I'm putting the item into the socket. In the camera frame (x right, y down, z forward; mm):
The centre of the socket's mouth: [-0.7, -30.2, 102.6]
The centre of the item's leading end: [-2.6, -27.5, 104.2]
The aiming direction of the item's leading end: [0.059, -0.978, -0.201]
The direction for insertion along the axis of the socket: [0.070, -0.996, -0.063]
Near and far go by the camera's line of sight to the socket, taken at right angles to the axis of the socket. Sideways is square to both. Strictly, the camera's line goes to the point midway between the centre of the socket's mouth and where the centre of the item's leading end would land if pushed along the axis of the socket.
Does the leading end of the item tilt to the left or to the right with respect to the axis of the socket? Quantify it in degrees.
Left, 1 degree
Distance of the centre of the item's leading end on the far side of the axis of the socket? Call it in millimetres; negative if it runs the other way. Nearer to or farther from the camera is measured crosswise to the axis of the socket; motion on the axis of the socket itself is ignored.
1.5
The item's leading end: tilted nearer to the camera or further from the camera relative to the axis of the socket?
Nearer
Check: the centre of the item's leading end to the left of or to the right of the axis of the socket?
Left
